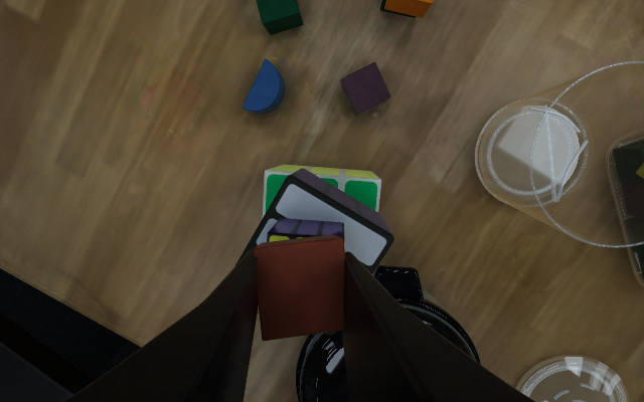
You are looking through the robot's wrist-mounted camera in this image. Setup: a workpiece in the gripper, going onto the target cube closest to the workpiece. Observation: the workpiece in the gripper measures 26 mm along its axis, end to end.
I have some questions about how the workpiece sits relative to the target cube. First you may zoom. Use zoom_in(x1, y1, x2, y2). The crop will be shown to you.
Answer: zoom_in(220, 160, 390, 330)
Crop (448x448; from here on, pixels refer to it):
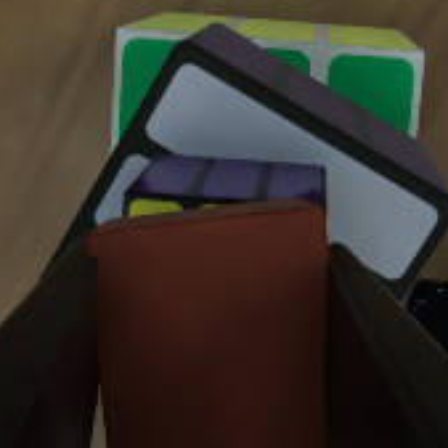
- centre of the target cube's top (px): [219, 297]
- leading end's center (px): [212, 304]
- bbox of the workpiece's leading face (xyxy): [104, 196, 320, 416]
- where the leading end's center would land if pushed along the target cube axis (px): [220, 282]
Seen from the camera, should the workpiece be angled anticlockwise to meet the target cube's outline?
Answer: No
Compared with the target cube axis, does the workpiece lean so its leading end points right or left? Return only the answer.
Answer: left
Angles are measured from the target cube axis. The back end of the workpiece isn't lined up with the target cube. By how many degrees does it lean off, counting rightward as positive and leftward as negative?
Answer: +4°
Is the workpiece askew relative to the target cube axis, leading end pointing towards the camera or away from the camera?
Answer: away
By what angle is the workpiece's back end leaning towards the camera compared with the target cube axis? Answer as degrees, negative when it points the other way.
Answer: 13
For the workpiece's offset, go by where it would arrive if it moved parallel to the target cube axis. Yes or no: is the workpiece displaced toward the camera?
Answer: Yes
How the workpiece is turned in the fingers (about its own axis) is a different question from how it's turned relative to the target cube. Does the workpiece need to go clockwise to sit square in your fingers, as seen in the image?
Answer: Yes
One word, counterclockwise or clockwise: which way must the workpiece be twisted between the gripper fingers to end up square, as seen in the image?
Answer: clockwise
